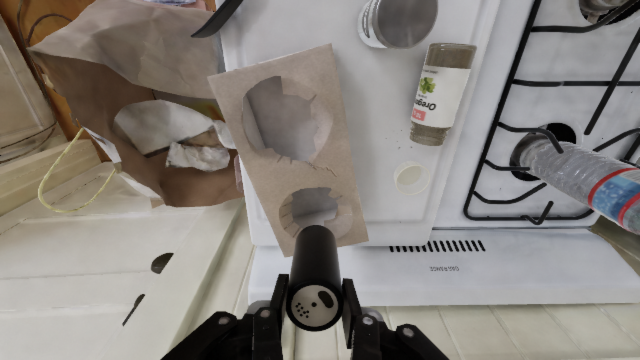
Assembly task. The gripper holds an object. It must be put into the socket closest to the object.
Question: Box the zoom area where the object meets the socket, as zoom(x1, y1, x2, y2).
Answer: zoom(210, 110, 460, 360)
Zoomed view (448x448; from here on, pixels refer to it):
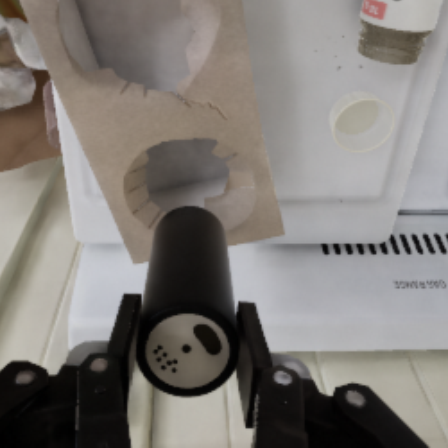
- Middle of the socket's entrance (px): (190, 191)
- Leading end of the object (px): (189, 239)
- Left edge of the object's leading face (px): (153, 240)
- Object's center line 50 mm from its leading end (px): (188, 288)
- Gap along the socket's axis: 39.8 mm
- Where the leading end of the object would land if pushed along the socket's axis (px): (189, 195)
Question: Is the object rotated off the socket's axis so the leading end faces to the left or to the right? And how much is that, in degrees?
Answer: Right, 1°
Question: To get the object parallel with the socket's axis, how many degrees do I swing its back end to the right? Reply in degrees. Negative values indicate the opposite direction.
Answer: 1
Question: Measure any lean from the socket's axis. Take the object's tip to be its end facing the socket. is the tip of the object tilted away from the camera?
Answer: yes
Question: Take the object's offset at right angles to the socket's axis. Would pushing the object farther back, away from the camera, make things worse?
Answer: Yes
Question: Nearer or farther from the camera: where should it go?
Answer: nearer
